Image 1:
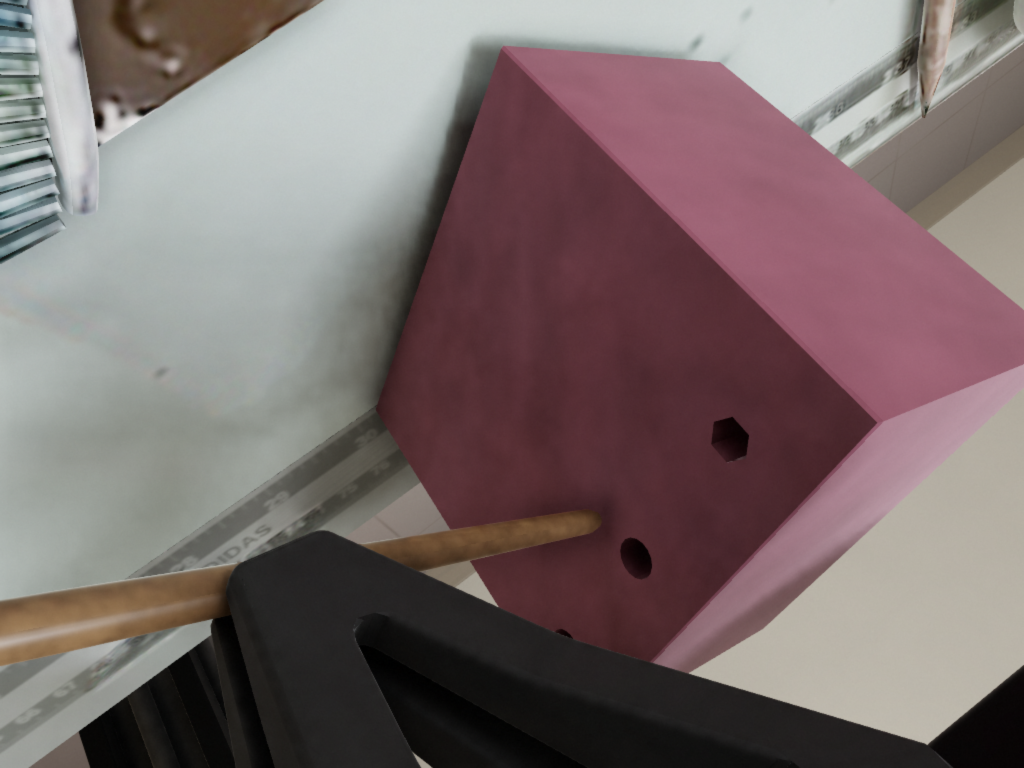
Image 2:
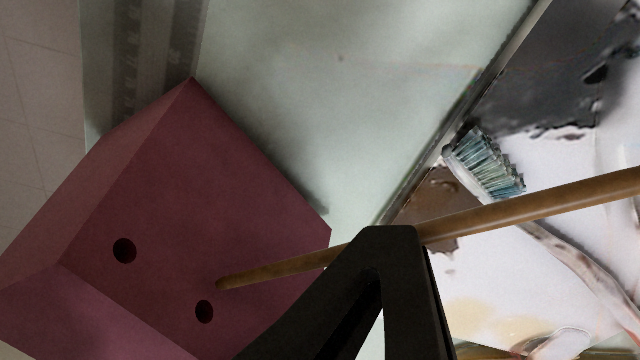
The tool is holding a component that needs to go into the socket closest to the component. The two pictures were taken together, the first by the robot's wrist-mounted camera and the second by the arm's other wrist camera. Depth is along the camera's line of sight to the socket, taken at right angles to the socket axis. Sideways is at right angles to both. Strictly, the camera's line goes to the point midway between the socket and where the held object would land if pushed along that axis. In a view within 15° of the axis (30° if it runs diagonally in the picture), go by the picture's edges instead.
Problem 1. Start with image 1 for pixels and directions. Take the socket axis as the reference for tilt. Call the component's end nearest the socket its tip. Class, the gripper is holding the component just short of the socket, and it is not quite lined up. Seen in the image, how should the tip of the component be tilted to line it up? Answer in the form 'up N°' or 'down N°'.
up 7°

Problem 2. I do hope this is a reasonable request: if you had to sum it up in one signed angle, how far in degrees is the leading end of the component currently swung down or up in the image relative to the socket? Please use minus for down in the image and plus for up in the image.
-7°

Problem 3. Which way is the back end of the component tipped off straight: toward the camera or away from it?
The back end is tipped toward the camera.

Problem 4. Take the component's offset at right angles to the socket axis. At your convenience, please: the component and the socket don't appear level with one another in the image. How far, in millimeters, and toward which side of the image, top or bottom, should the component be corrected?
Toward the bottom, 8.2 mm

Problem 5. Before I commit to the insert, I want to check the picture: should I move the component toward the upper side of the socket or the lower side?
Move it toward the lower side in the picture.

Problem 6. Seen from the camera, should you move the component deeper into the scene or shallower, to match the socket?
Shallower

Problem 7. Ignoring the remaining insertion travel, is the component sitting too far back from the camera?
Yes.

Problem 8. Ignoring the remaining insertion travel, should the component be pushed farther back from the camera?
No.
